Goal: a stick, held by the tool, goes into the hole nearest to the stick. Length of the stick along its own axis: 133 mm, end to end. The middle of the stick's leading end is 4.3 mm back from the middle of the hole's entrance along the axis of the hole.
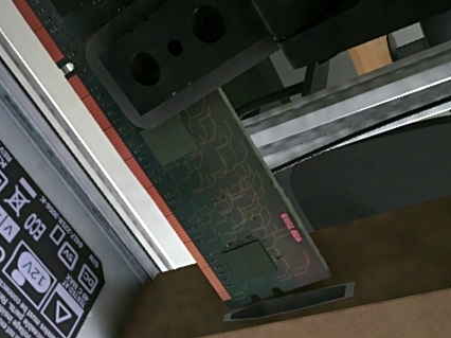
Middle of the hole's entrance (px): (285, 304)

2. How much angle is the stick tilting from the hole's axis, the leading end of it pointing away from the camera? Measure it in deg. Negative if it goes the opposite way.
-10

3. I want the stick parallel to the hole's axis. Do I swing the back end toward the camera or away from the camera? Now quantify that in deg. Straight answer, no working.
Toward, 10°
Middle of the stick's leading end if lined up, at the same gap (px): (278, 292)
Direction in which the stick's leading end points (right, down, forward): [0.52, 0.78, 0.36]

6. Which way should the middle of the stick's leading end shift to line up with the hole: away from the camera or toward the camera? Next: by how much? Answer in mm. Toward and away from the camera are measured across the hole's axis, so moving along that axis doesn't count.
Toward, 0.1 mm
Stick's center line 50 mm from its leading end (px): (169, 126)
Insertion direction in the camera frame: [0.47, 0.72, 0.51]
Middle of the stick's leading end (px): (278, 292)

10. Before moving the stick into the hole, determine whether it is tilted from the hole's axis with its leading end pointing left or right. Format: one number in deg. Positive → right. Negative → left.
1
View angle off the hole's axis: 53°
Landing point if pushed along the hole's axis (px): (285, 303)
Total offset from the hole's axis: 0.2 mm
